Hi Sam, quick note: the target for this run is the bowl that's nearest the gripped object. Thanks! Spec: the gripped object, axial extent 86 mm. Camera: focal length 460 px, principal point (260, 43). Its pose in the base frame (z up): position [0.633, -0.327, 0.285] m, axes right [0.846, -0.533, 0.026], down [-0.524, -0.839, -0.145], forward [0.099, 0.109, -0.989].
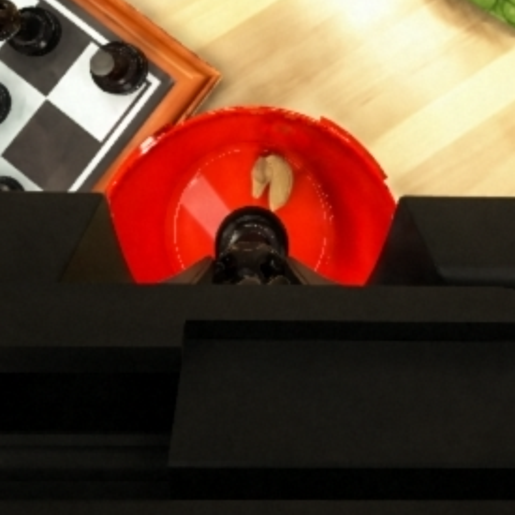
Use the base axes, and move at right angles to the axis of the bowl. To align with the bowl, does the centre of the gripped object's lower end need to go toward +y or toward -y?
-y

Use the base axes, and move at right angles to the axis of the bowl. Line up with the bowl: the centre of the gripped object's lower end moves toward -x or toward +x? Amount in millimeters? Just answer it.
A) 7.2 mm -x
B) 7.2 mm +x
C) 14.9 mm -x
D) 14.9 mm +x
A

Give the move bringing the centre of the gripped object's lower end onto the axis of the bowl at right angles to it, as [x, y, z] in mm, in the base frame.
[-7.2, -10.4, 0.0]

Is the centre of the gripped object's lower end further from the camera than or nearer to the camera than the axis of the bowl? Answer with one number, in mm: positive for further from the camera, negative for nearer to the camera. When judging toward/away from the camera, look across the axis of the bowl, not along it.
-12.6

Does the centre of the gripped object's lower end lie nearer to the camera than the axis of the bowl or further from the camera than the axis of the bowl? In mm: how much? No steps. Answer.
nearer, 12.6 mm

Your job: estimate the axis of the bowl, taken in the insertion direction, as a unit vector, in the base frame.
[0.00, 0.00, -1.00]
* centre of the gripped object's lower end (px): (251, 244)
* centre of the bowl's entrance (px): (250, 274)
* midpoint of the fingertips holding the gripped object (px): (246, 267)
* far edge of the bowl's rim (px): (253, 456)
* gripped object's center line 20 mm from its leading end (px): (252, 259)
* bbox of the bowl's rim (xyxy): [87, 111, 408, 454]
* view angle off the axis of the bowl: 18 degrees
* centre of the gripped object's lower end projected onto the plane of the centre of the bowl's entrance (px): (251, 242)
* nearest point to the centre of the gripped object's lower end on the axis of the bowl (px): (250, 277)
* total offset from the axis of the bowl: 12.6 mm
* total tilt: 1 degree
